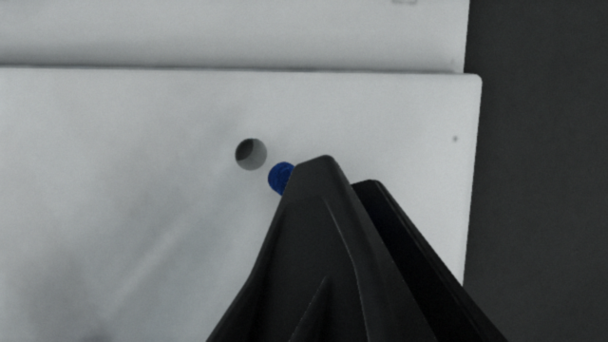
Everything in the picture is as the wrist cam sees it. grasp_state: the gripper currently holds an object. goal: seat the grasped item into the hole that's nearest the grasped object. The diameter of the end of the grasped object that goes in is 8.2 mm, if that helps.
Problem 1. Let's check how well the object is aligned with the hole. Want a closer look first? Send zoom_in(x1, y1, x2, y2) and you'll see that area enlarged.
zoom_in(220, 140, 320, 240)
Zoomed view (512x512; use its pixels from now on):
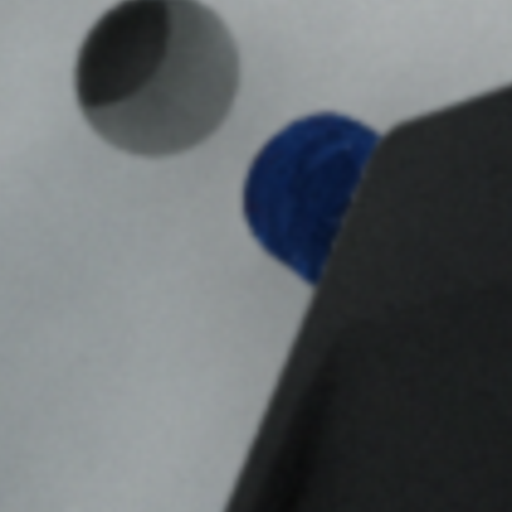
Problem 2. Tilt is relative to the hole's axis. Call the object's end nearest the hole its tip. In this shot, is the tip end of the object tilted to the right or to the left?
It's tilted to the left.
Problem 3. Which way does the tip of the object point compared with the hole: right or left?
Left
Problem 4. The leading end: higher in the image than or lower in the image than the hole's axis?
lower
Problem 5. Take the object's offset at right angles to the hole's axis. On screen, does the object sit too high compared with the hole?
No
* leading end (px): [312, 186]
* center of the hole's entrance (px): [158, 75]
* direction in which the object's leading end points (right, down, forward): [-0.46, -0.28, 0.85]
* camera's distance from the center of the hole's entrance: 15.9 cm
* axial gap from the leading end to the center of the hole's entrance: 14.5 mm
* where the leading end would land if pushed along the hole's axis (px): [228, 128]
